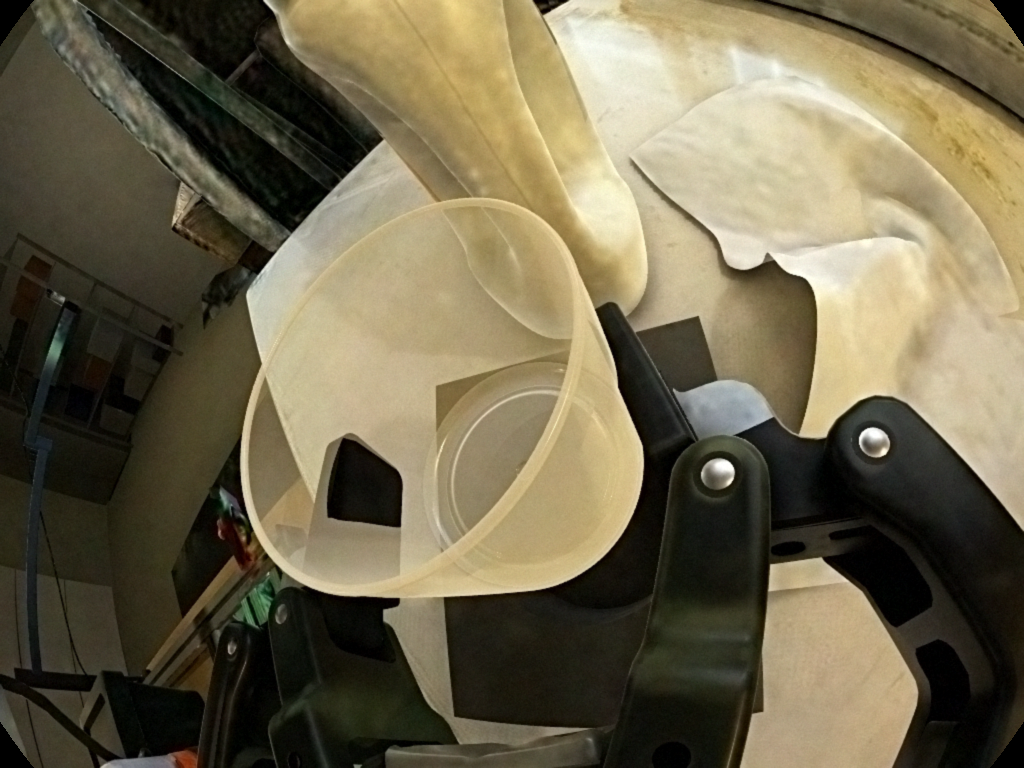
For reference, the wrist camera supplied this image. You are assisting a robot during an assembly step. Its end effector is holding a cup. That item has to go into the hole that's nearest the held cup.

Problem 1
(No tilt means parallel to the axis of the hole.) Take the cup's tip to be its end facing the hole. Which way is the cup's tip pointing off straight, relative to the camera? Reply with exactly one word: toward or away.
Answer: toward
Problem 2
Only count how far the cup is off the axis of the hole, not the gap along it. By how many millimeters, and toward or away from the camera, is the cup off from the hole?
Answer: 11 mm away from the camera.
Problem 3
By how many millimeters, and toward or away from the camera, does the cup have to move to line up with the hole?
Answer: 11 mm toward the camera.
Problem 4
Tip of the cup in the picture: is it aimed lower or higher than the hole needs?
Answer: lower
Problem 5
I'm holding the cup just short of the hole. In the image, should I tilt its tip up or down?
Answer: Up
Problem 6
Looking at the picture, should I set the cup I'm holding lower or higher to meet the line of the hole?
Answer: lower
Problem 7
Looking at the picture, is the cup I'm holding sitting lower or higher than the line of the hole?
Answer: higher
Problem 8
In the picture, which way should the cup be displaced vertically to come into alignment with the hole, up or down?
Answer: Down
